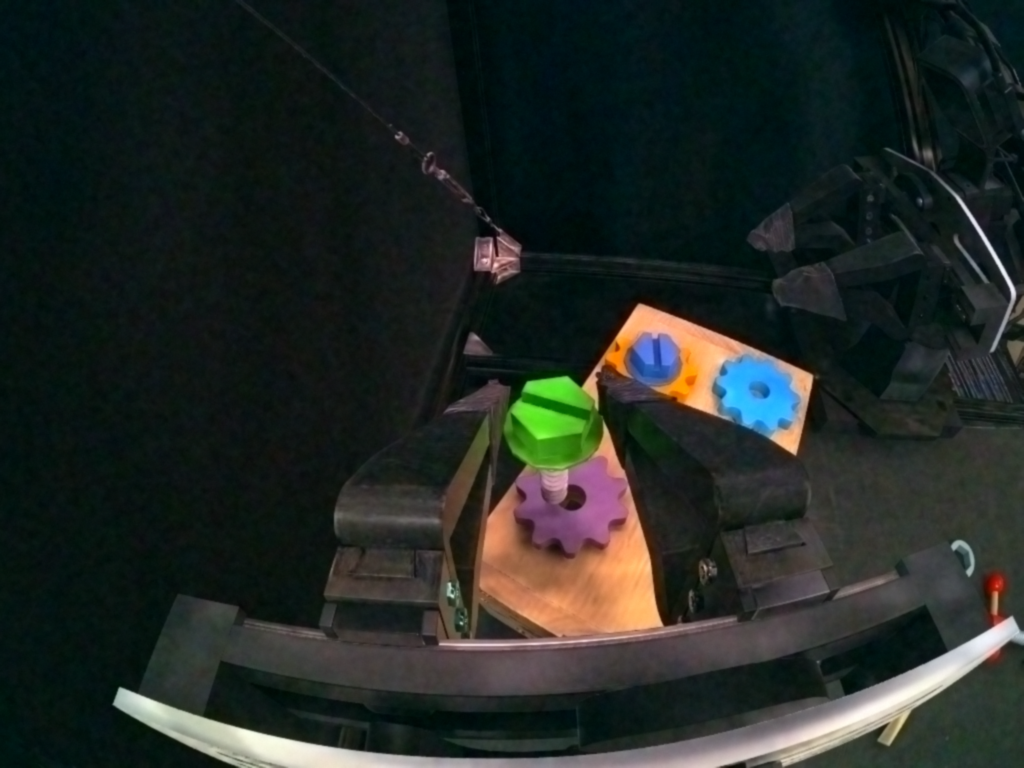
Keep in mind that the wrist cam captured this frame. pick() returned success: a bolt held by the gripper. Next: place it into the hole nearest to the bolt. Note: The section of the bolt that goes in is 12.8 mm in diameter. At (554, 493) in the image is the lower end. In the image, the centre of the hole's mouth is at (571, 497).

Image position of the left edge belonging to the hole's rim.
(556, 496)

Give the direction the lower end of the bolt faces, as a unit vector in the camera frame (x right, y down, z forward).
[0.08, 0.65, 0.75]

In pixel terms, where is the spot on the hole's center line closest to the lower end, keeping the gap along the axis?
(572, 482)

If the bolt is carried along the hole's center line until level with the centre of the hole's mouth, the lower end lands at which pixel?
(554, 507)

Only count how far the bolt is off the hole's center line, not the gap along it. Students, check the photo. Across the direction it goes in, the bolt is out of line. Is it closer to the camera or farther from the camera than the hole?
Closer

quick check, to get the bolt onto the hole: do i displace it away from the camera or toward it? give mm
away from the camera, 5.3 mm

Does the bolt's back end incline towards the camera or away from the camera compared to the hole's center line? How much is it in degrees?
Away, 2°

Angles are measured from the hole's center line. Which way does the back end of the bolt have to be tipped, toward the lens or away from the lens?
Toward the lens
